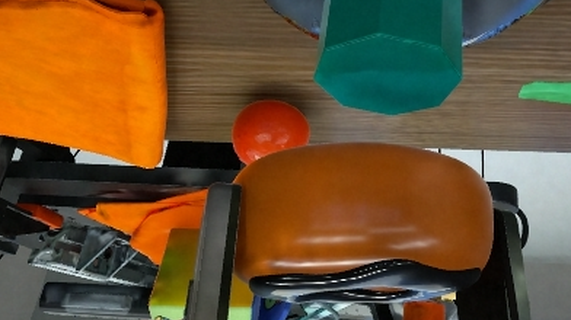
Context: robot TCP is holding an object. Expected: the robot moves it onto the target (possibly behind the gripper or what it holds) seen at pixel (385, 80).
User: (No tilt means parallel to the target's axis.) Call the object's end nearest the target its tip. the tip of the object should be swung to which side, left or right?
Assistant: right
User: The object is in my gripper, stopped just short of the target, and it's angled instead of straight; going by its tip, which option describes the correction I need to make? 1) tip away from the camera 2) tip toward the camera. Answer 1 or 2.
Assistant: 1
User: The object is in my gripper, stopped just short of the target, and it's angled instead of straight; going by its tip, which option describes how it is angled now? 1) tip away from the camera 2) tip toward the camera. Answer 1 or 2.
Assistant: 2
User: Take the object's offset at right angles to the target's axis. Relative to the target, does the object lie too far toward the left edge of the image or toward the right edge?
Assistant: It lies too far toward the left edge.
